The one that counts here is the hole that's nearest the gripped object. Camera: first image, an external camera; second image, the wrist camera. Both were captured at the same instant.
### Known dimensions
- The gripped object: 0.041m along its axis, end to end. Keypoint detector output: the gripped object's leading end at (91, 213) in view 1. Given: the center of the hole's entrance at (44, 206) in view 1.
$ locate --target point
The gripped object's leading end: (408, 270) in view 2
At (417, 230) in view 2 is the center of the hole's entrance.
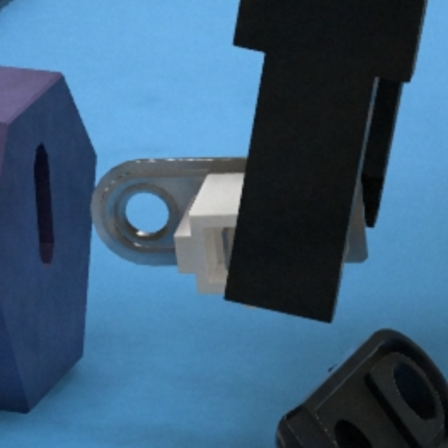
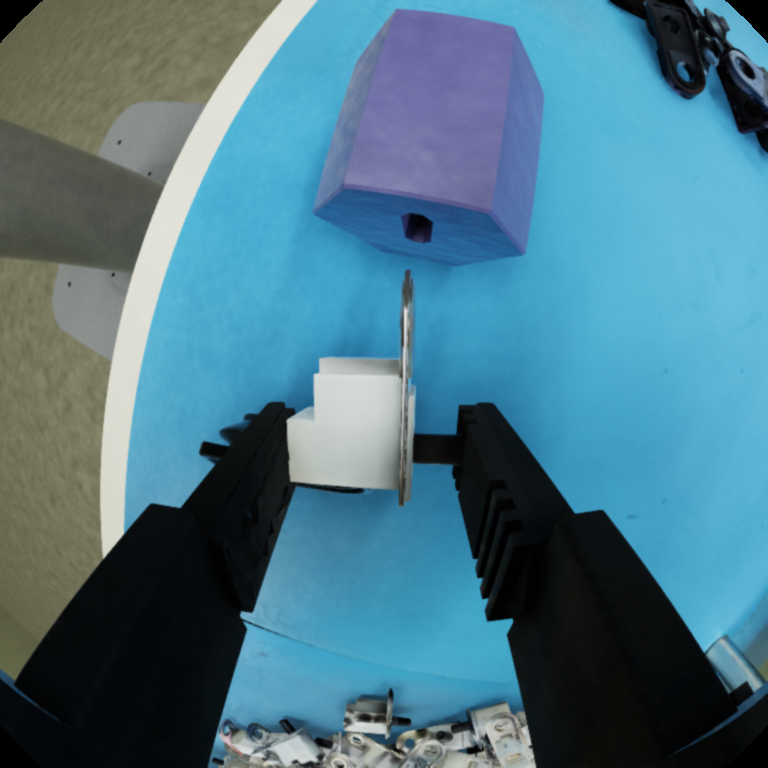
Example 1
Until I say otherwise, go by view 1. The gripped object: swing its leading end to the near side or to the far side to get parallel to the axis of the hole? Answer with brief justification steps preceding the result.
If it were straight, the gripped object would be seen about 67° from end-on
It's seen about 76° from end-on
Its tail end leans 76 - 67 = 9° to the far side, so its leading end points to the near side
So: Far side

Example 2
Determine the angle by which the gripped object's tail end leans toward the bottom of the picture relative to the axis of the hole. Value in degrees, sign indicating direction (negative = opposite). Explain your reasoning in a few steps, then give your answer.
Leading end at (91, 213)
30 mm back along its center line: (290, 210)
If it were straight, that would be at (280, 235)
The difference has a component of 26.9 px toward the top of the picture
At about 6.87 px/mm, that's 26.9 / 6.87 = 3.9 mm
Its tail end leans asin(3.9 / 30) = 7° that way, so its leading end points toward the bottom of the picture
So: -7
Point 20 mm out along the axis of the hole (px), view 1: (168, 220)
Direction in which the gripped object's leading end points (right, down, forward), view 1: [-0.98, 0.02, 0.20]
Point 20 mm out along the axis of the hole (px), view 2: (395, 337)
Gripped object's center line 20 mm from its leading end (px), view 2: (407, 381)
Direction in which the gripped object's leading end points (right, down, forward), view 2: [0.02, -0.99, -0.12]
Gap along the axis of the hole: 7.8 mm
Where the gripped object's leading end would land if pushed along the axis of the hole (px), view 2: (417, 230)
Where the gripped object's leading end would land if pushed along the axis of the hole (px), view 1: (44, 208)
